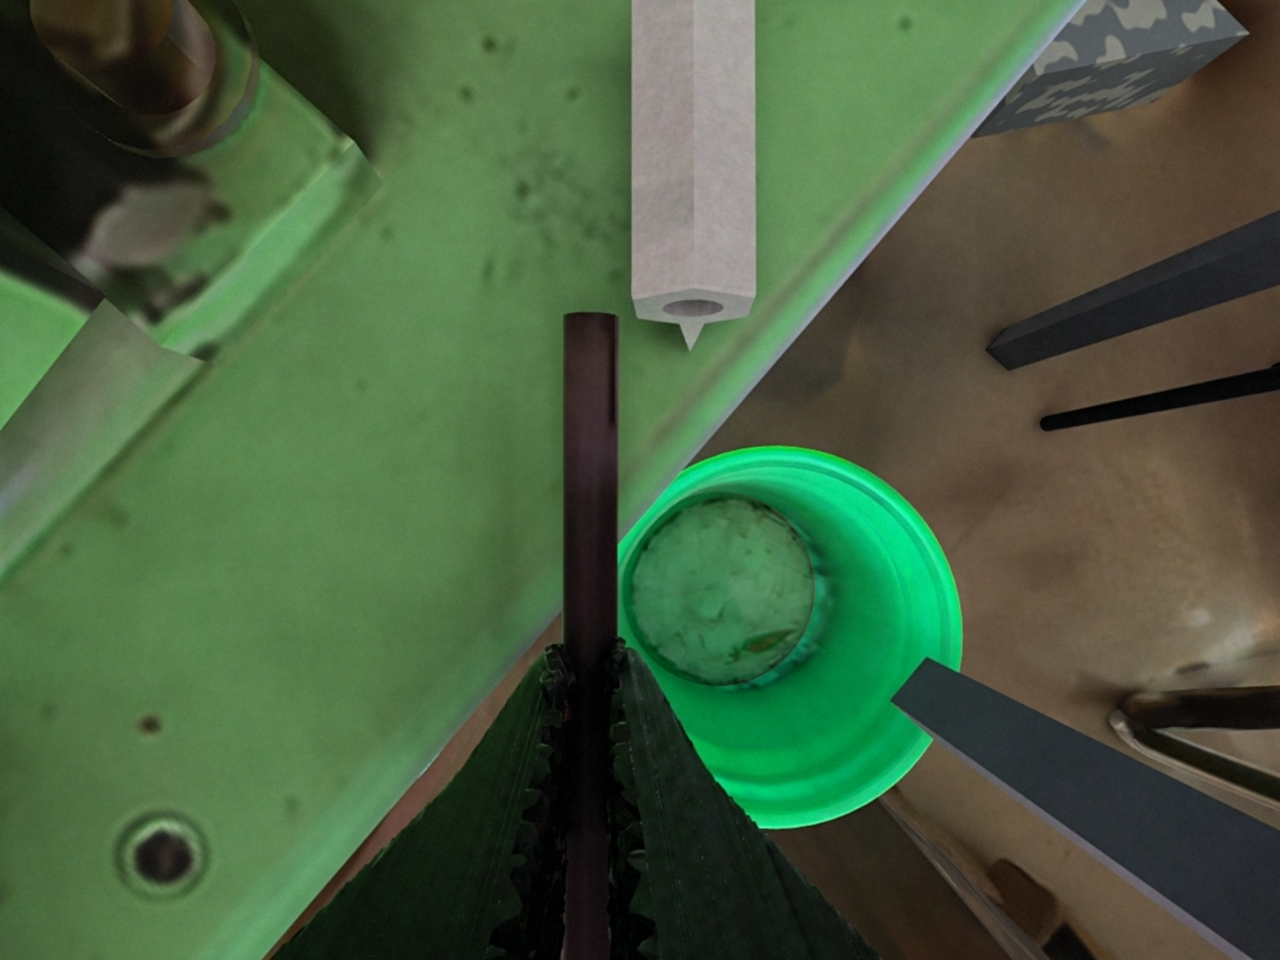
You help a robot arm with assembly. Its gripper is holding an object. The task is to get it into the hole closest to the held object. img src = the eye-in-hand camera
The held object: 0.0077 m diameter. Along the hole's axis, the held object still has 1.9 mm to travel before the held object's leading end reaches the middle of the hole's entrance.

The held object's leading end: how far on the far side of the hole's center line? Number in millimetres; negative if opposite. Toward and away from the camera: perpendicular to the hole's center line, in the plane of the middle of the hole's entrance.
-2.8
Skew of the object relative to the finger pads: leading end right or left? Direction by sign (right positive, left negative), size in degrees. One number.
-0.3
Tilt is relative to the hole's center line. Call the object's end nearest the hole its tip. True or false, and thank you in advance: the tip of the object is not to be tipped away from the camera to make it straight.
False
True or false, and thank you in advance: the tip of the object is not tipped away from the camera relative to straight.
True
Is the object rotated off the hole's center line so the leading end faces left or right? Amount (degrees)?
right, 0.4°
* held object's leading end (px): [590, 316]
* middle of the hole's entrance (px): [692, 308]
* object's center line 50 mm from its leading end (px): [589, 682]
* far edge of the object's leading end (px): [592, 322]
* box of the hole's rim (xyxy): [661, 299, 724, 316]
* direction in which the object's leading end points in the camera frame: [0.01, -1.00, -0.06]
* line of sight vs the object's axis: 79.5°
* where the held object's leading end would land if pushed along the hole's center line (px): [590, 302]
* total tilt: 4.6°
